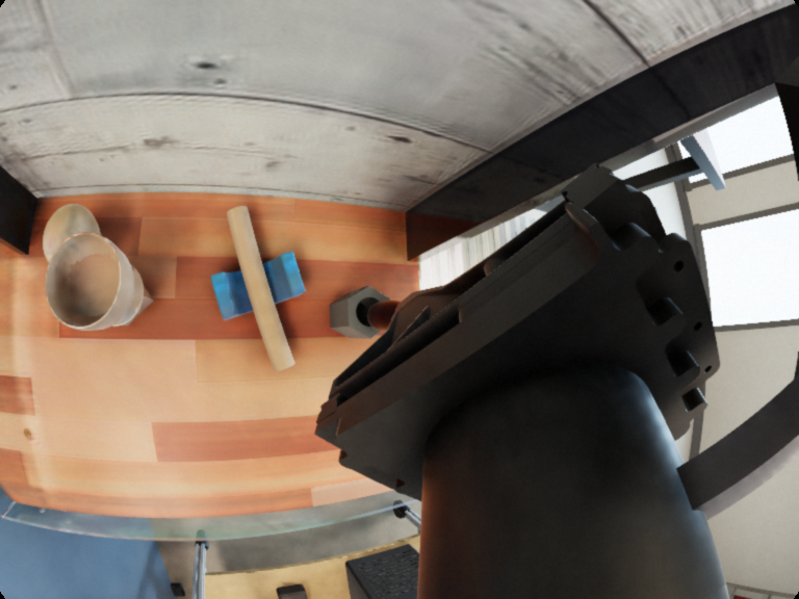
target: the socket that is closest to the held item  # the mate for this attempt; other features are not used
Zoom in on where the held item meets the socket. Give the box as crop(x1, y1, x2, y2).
crop(330, 270, 440, 380)
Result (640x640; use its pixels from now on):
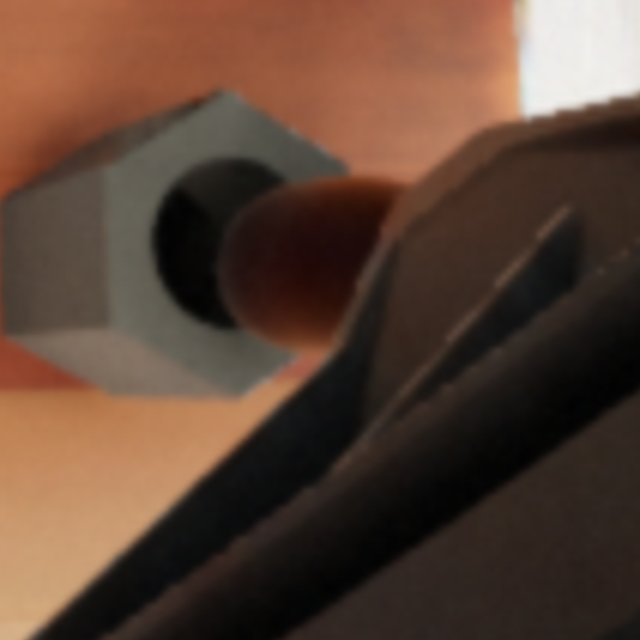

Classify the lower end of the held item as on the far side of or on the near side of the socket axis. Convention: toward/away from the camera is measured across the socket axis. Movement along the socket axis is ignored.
far side

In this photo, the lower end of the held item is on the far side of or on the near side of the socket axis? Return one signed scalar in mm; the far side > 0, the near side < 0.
4

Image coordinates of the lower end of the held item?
(284, 268)

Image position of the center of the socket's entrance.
(233, 243)

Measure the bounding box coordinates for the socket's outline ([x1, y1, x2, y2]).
[152, 156, 311, 330]

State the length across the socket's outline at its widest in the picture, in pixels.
174

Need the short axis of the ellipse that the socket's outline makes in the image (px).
158

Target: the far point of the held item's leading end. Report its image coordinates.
(352, 257)

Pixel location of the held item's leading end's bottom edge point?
(295, 344)

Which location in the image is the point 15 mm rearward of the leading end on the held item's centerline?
(336, 266)

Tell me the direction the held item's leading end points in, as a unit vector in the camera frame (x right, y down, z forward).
[-0.43, 0.06, 0.90]

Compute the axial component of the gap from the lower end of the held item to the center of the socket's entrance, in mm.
3

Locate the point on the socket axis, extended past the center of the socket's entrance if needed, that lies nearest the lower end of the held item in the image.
(244, 241)

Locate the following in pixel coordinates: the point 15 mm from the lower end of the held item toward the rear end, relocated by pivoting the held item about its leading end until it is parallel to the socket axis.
(340, 260)
